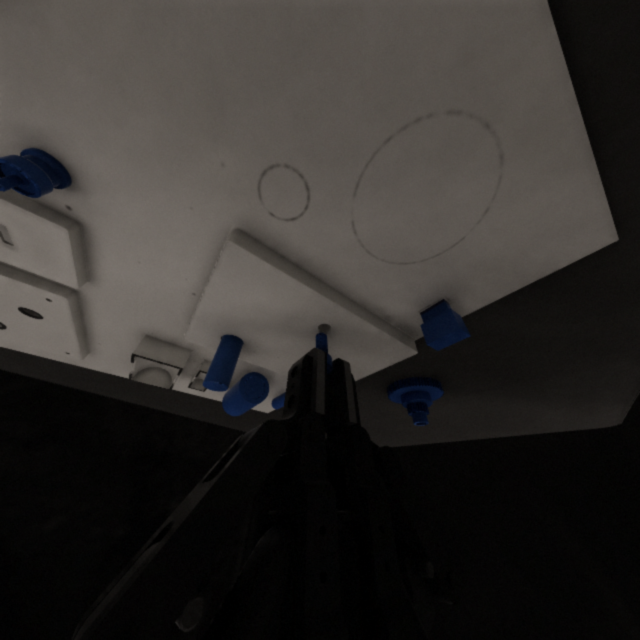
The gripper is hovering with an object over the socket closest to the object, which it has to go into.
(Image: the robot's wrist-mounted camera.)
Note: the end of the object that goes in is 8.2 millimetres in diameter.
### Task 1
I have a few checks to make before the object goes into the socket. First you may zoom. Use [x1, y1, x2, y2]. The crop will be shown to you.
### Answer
[290, 300, 390, 400]
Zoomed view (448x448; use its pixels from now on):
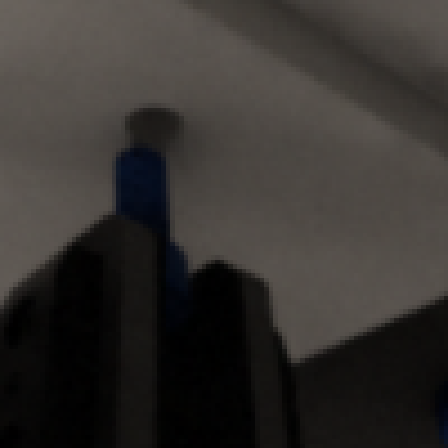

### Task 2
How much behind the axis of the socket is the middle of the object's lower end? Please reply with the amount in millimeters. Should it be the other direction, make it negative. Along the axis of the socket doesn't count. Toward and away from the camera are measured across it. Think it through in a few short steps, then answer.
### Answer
Leading end at (140, 163), socket at (155, 126)
Gap along the axis ≈ 1.7 mm
Pushed straight in, it lands at (140, 154)
Its miss has a component of 29.2 px away from the viewer
Scale that way ≈ 3.89 px/mm
Offset = 29.2 / 3.89 = 7.5 mm
So: 7.5

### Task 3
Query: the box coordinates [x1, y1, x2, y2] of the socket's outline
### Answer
[126, 107, 184, 143]

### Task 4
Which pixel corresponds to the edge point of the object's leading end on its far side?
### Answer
(139, 181)

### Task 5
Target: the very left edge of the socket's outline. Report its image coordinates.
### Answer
(126, 124)

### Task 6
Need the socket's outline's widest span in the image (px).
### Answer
58 px

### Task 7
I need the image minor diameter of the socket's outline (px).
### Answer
36 px

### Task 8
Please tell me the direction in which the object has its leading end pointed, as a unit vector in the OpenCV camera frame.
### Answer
[-0.03, -0.63, 0.77]

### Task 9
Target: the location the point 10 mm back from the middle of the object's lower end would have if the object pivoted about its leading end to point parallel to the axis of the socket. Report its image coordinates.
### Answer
(137, 216)
